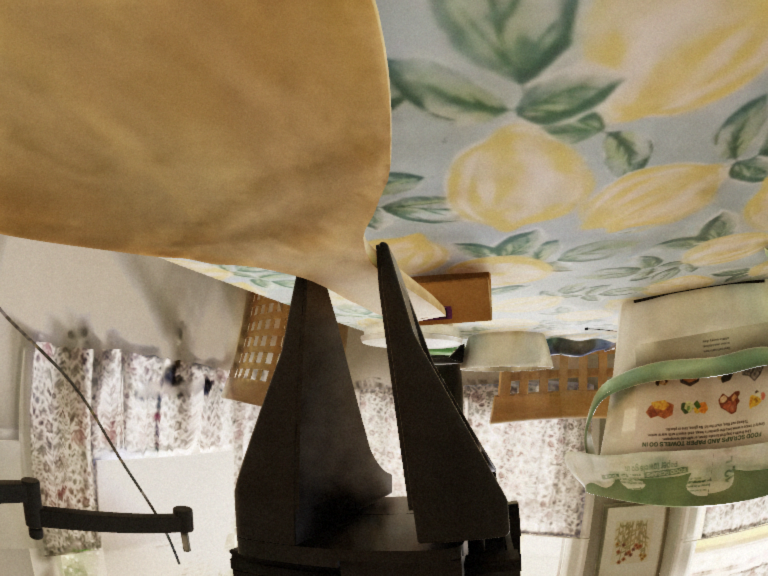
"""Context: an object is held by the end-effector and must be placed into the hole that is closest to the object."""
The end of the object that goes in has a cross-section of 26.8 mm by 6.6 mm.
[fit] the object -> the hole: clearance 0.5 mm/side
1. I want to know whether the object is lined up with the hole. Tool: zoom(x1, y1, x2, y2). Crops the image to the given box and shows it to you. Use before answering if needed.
zoom(390, 260, 490, 360)
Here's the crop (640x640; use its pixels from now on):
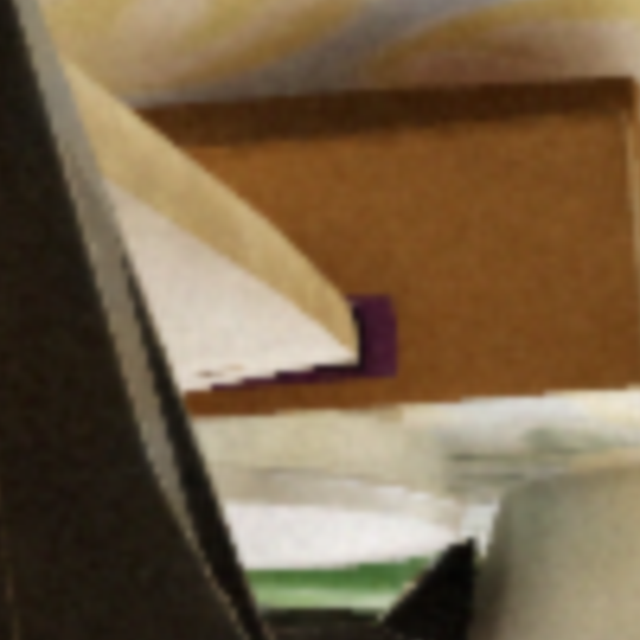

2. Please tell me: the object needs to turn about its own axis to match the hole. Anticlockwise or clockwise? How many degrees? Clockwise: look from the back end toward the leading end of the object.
Clockwise, 7.7°

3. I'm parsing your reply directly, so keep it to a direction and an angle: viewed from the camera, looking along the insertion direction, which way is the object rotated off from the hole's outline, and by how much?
counterclockwise 7.7°

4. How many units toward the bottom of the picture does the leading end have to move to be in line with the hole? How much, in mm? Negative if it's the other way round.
-0.8

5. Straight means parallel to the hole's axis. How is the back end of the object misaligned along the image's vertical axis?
Tilted up

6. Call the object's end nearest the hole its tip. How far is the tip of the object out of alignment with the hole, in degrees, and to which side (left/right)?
2.0 degrees, left

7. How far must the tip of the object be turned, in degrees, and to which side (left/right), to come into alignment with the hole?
2.0 degrees, right

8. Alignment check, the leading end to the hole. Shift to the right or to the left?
Left

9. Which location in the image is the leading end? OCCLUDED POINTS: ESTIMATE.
[238, 352]

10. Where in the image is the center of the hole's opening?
[238, 344]

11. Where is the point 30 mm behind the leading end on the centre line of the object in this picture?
[185, 328]

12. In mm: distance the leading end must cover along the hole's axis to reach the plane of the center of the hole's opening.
Hard to tell from nearly end-on: about 0 to 18 mm. A look from the side would settle it.

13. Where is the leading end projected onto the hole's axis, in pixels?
[223, 344]

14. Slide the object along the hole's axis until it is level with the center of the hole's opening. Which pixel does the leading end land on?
[253, 352]

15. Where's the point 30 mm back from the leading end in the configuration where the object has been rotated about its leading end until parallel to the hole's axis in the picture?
[174, 356]
